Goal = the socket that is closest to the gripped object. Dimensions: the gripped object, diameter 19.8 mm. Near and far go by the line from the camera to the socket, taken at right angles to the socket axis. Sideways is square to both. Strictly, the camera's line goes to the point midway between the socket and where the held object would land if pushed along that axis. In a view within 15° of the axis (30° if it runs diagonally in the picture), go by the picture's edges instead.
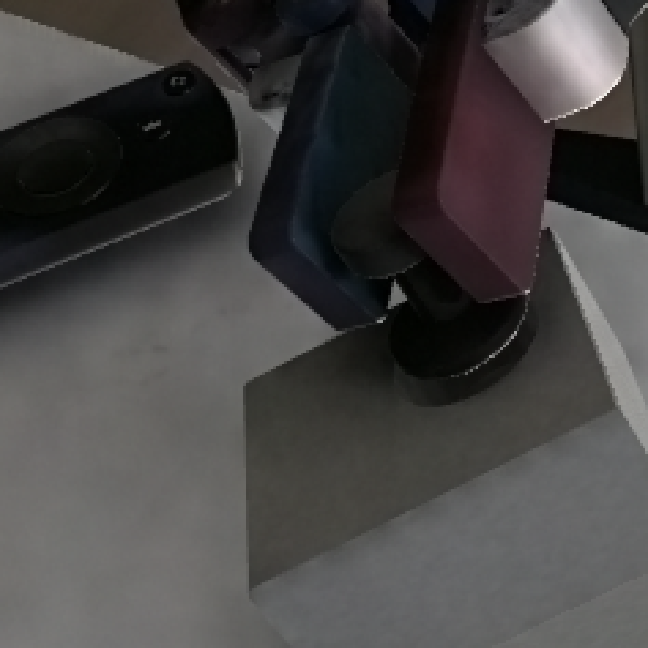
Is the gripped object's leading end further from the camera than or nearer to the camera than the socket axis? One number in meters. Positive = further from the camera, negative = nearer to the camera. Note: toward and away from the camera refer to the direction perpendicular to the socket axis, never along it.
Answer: 0.001
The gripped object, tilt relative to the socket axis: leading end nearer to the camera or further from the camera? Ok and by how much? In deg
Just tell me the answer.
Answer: 1° further
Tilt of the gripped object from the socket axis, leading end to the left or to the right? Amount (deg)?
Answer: 0°
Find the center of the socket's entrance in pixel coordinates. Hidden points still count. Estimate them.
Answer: [464, 345]
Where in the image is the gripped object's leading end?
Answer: [463, 327]
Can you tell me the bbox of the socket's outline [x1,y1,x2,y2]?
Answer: [393, 288, 538, 406]
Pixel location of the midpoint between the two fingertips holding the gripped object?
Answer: [384, 271]
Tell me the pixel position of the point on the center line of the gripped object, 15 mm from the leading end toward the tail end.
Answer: [409, 246]
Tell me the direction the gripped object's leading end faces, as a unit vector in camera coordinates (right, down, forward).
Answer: [0.46, 0.73, 0.51]
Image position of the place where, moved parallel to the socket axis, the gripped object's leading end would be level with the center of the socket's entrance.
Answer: [468, 336]
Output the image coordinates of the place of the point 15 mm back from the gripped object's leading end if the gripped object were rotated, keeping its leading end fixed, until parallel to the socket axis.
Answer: [410, 245]
